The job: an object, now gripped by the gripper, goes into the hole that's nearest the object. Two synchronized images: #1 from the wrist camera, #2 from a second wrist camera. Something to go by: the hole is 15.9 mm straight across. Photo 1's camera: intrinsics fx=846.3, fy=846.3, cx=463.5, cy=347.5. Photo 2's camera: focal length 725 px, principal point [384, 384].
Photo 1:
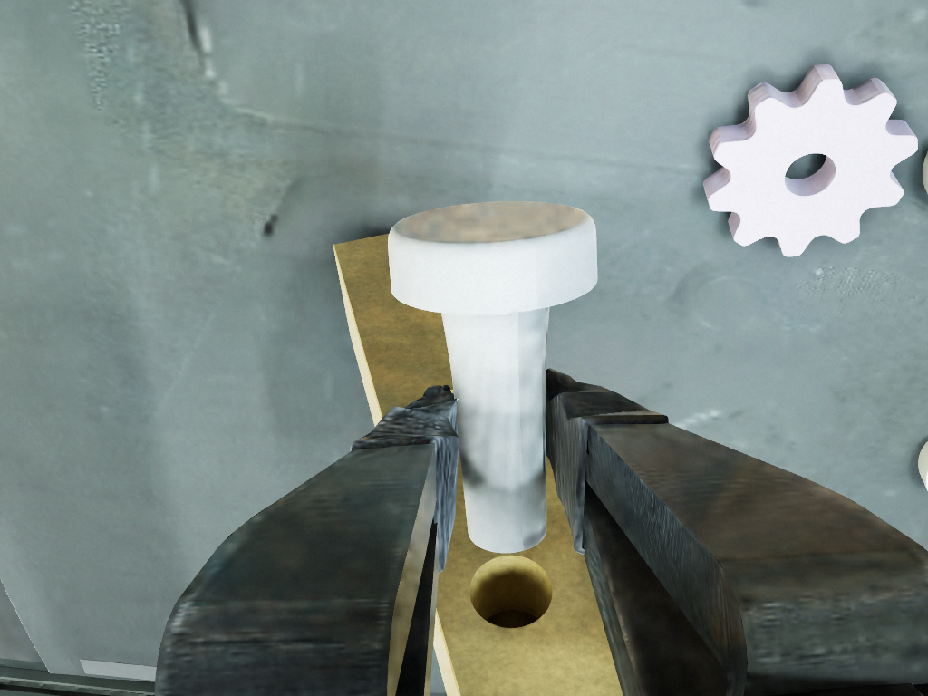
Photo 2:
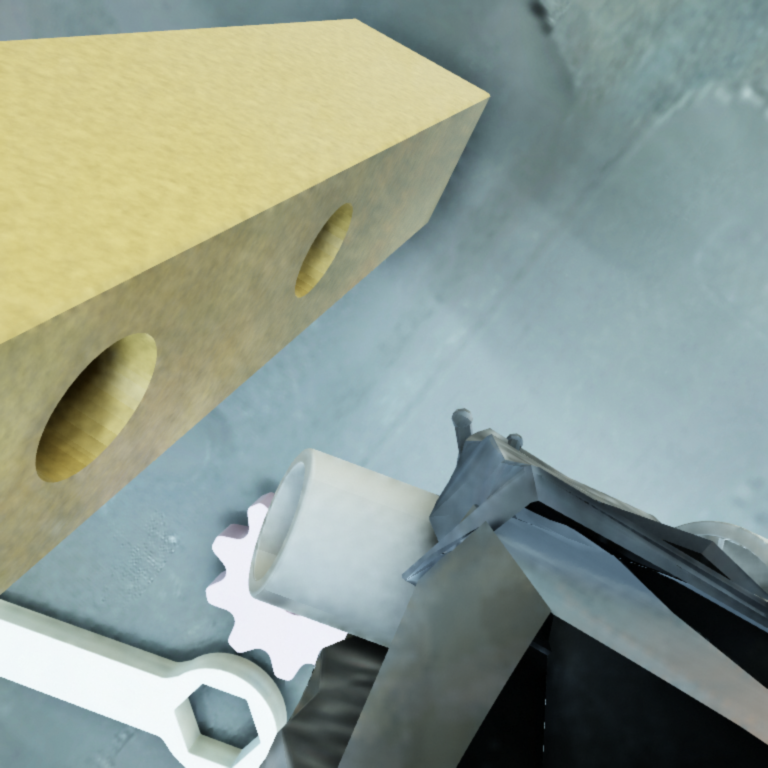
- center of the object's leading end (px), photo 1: [507, 531]
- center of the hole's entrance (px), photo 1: [510, 590]
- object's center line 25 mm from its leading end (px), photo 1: [500, 402]
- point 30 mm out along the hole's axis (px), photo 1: [507, 491]
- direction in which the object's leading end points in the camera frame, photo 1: [0.06, 0.93, 0.35]
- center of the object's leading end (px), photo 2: [278, 519]
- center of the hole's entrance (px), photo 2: [100, 407]
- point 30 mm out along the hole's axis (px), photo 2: [380, 584]
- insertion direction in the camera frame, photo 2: [-0.85, -0.52, 0.08]
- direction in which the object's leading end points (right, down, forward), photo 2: [-0.88, -0.39, -0.26]
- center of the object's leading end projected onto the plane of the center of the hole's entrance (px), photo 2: [99, 406]
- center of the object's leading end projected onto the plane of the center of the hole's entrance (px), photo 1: [509, 592]

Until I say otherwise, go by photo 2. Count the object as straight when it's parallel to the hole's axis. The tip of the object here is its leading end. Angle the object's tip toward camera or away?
away

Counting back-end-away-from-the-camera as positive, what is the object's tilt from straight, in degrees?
18 degrees

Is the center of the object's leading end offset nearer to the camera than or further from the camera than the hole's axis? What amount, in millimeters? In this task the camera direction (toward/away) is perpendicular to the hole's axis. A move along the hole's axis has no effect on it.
0 mm

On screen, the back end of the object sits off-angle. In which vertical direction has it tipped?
Up

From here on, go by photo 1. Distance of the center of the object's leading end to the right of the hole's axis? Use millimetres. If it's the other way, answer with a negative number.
0
